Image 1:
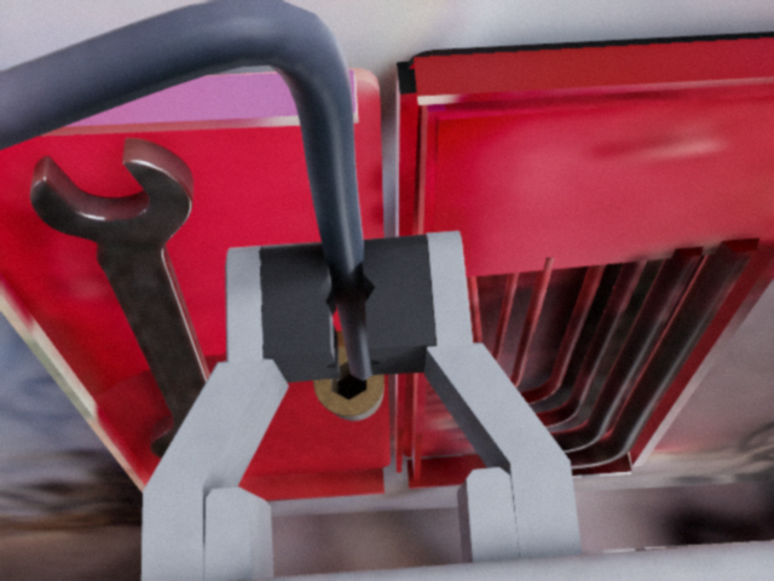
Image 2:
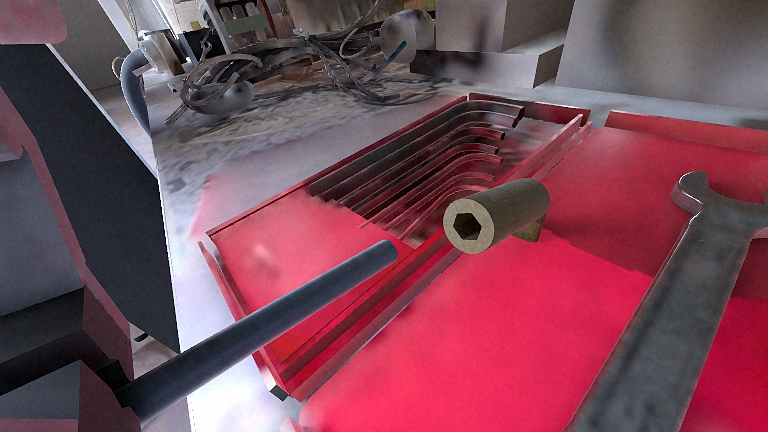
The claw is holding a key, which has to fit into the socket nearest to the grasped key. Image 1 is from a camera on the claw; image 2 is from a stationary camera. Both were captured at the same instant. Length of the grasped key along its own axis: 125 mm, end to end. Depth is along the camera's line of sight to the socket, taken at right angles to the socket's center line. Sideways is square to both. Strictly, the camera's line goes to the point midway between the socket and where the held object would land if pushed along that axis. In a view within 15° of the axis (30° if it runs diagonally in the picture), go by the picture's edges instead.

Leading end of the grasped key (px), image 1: (363, 366)
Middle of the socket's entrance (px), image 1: (348, 380)
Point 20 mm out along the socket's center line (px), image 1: (345, 374)
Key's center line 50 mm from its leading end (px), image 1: (349, 288)
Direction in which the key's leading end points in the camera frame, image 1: [0.02, 0.33, 0.94]
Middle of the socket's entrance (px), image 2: (466, 226)
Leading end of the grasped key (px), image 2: (390, 249)
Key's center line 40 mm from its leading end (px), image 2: (210, 360)
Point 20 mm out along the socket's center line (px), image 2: (423, 246)
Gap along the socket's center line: 27.6 mm
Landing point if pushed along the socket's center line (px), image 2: (454, 222)
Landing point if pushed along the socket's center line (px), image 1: (365, 376)

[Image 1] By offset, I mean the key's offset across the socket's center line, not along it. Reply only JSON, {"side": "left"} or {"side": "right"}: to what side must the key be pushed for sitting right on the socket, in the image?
{"side": "left"}

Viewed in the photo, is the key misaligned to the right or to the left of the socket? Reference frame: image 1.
Right

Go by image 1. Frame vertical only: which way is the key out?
Toward the top

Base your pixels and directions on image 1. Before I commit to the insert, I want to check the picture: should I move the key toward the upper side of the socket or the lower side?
Move it toward the lower side in the picture.

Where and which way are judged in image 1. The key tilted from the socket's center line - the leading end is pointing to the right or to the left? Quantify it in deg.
Right, 1.5 deg

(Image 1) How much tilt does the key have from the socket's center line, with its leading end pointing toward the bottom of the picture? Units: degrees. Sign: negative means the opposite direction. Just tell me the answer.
9.6

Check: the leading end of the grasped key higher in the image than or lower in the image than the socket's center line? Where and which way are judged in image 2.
Higher
